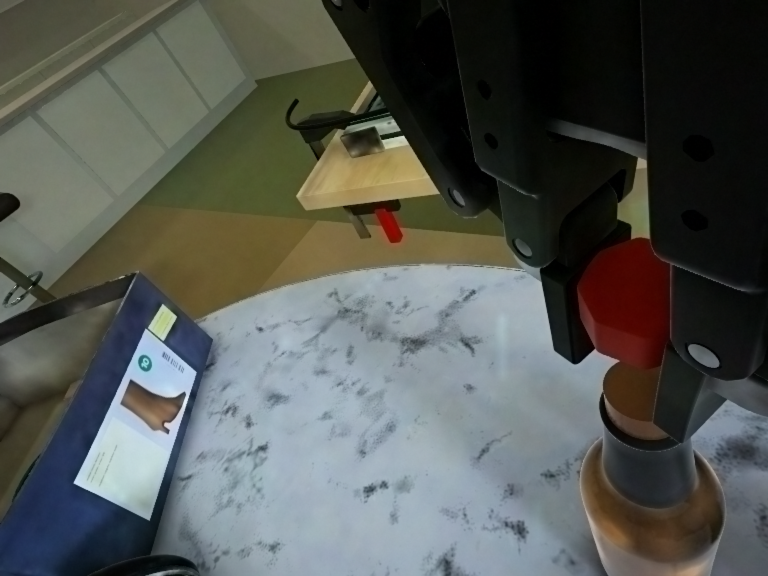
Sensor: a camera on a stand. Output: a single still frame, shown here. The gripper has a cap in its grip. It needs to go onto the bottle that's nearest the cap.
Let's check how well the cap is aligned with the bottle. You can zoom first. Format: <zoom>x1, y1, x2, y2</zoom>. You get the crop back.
<zoom>498, 250, 768, 520</zoom>
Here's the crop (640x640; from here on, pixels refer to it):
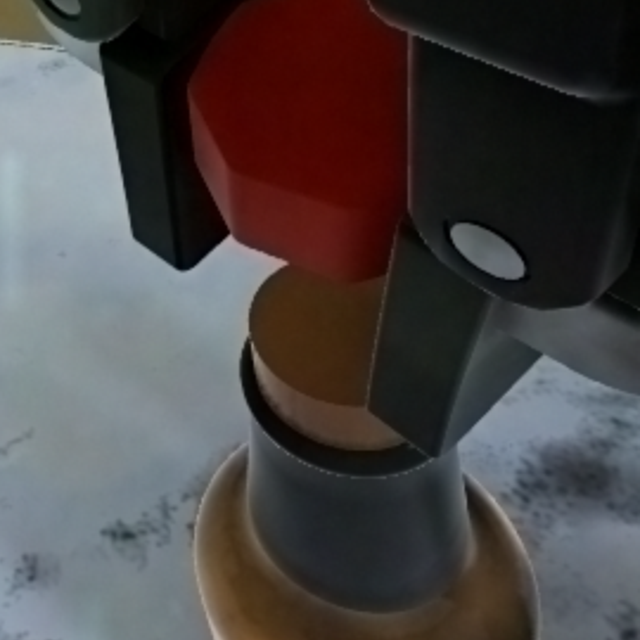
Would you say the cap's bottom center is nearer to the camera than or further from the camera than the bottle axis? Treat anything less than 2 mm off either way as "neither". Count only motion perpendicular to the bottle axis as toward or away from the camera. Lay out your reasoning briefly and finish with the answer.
Bottom at [341, 159], bottle at [343, 326]
Gap along the axis ≈ 36.7 mm
Pushed straight on, it lands at [349, 359]
Its miss has a component of 32.9 px nearer to the camera
Scale that way ≈ 7.7 px/mm
Offset = 32.9 / 7.7 = 4.3 mm
Answer: Nearer
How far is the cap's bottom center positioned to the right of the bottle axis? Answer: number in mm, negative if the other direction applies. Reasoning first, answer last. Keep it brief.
Bottom at [341, 159], bottle at [343, 326]
Gap along the axis ≈ 36.7 mm
Pushed straight on, it lands at [349, 359]
Its miss has a component of 5.0 px to the right
Scale that way ≈ 10.01 px/mm
Offset = 5.0 / 10.01 = 0.5 mm
Answer: +0.5
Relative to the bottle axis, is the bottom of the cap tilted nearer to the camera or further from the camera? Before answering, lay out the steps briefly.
If it were straight, the cap would be seen about 38° from end-on
It's seen about 30° from end-on
Its tail end leans 38 - 30 = 8° nearer to the camera, so its bottom points further from the camera
Answer: Further
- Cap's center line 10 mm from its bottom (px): [341, 100]
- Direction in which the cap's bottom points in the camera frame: [0.41, 0.55, 0.72]
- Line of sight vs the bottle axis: 31°
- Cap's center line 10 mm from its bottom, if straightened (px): [338, 87]
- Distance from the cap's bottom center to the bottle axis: 4.3 mm
